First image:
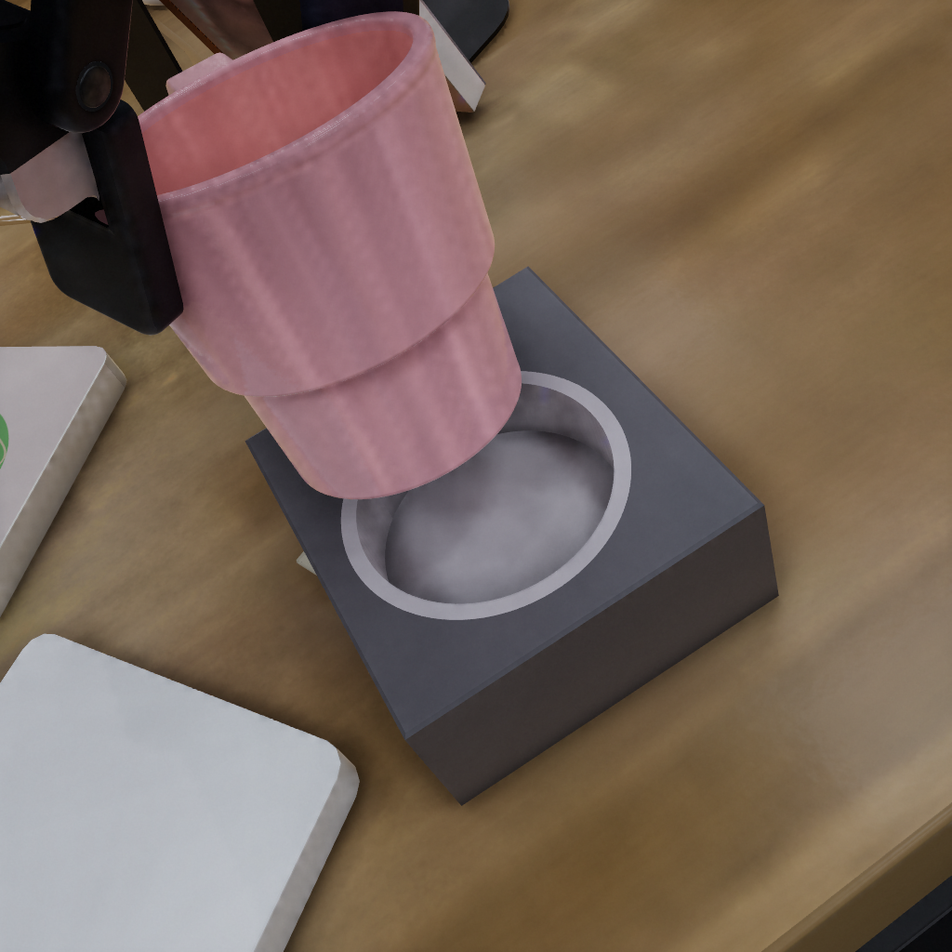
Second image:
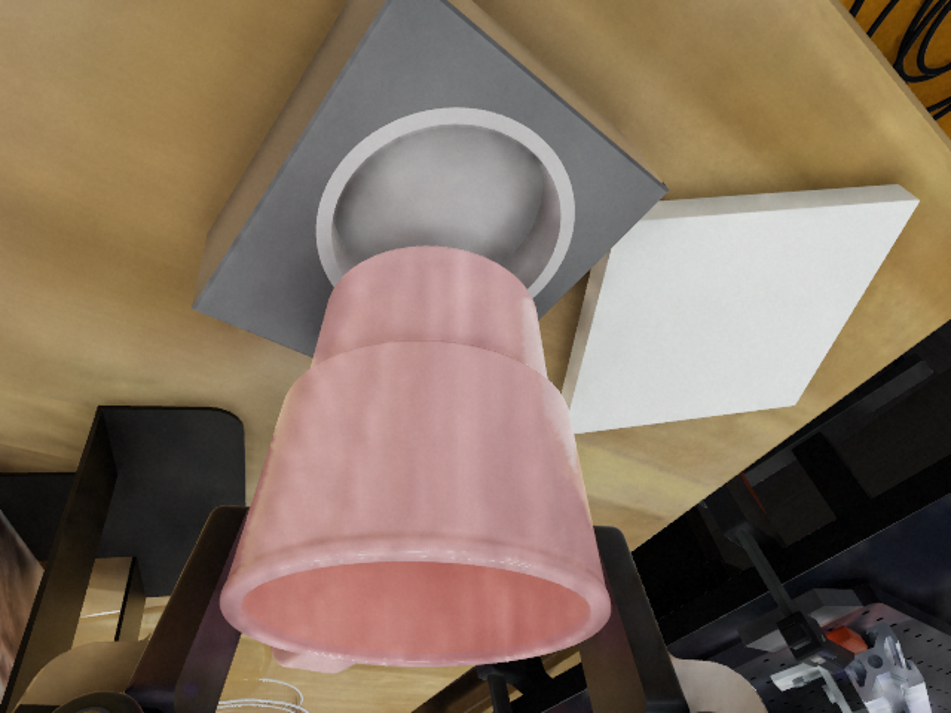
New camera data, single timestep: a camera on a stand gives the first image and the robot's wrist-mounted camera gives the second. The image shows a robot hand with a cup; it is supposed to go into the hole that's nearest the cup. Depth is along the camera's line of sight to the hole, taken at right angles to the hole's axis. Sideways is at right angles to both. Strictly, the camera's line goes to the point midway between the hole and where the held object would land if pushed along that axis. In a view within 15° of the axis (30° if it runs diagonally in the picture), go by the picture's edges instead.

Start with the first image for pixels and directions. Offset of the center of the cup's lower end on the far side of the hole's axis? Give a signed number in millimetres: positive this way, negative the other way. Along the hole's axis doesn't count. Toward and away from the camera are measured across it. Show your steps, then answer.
The first image: leading end at [409, 417], hole at [481, 486]
The second image: leading end at [433, 320], hole at [449, 236]
Let g be the gap along the axis, d the offset away from the first image's camera, and s the offset to the right in the first image
s ≈ -6.3 mm
In the first image it looks 18.0 mm out along the axis: 0.64 g + 0.77 d + 0.02 s = 18.0
In the second image it looks -8.9 mm across the axis (right is positive): -0.85 d - 0.53 s = -8.9
Solving: g = 11.0 mm, d = 14.4 mm
=> 14.4

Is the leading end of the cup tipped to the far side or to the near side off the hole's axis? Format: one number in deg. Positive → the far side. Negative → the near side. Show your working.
Leading end at [409, 417]
50 mm back along its center line: [292, 189]
If it were straight, that would be at [302, 221]
The difference has a component of 40.6 px to the far side
At about 3.5 px/mm, that's 40.6 / 3.5 = 11.6 mm
Its back end leans asin(11.6 / 50) = 13° that way, so its leading end points to the near side
=> -13
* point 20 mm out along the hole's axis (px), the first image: [449, 421]
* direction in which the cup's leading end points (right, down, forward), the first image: [0.35, 0.73, 0.59]
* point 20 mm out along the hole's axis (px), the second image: [465, 290]
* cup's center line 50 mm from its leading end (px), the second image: [422, 532]
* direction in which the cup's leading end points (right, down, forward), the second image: [-0.01, -0.79, 0.61]
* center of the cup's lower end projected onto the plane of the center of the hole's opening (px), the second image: [426, 291]
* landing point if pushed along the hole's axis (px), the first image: [427, 452]
